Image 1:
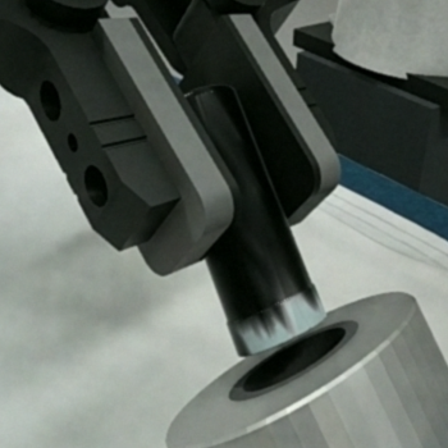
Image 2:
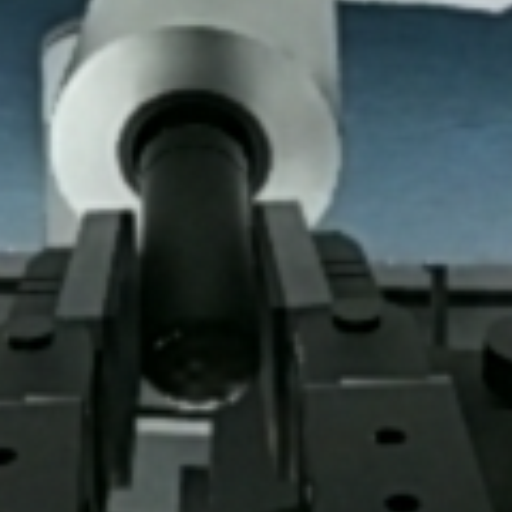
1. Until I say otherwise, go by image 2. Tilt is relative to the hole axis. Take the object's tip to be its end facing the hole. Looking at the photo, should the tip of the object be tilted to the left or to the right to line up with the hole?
To the right.
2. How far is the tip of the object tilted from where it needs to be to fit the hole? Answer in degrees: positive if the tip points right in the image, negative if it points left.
-6°
